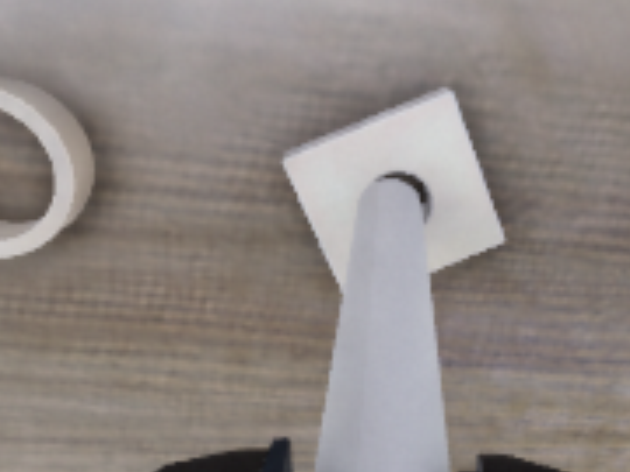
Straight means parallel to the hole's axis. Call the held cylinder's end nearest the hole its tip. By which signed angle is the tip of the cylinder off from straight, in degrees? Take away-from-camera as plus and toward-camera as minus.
-2°
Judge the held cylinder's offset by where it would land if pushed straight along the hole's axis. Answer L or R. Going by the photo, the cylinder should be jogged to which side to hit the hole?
R
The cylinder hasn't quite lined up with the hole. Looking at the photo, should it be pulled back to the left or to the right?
It should be pulled back to the right.
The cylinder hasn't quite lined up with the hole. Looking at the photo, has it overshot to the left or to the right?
It has overshot to the left.
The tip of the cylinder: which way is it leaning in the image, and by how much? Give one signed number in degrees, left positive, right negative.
-7°
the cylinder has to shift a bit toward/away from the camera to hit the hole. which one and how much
away, 5.0 mm
